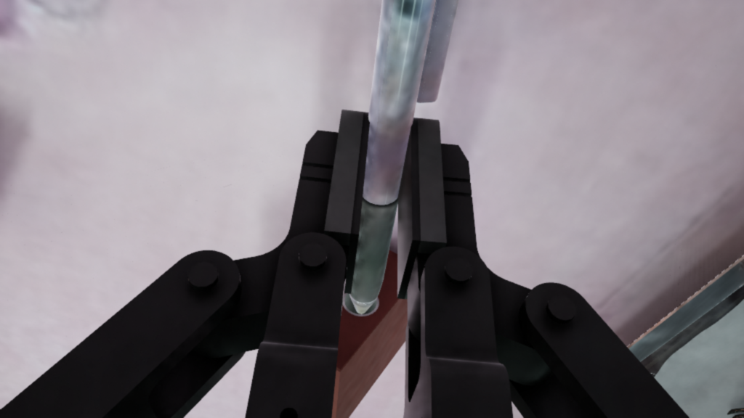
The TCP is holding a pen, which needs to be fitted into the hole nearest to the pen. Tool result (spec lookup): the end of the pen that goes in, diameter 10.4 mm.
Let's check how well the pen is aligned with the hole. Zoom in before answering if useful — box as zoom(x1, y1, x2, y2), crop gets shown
zoom(220, 180, 430, 390)
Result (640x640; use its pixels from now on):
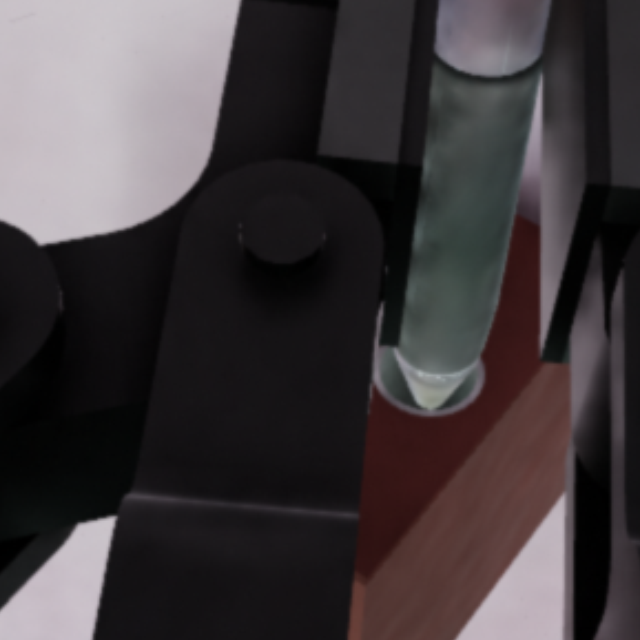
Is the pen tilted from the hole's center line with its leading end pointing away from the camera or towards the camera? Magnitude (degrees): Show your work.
If it were straight, the pen would be seen about 39° from end-on
It's seen about 34° from end-on
Its rear end leans 39 - 34 = 5° towards the camera, so its leading end points away from the camera
So: Away, 5 degrees
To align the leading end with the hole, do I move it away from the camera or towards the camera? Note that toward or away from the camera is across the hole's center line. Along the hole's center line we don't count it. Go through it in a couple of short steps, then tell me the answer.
Leading end at (429, 398), hole at (428, 370)
Gap along the axis ≈ 8.7 mm
Pushed straight in, it lands at (423, 448)
Its miss has a component of 77.9 px towards the camera
Scale that way ≈ 7.24 px/mm
Offset = 77.9 / 7.24 = 10.8 mm
So: Away
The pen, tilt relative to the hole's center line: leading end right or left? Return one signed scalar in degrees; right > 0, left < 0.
-1
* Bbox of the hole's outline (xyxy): [379, 333, 477, 410]
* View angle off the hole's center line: 40 degrees
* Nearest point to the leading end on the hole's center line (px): (434, 320)
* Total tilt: 4 degrees
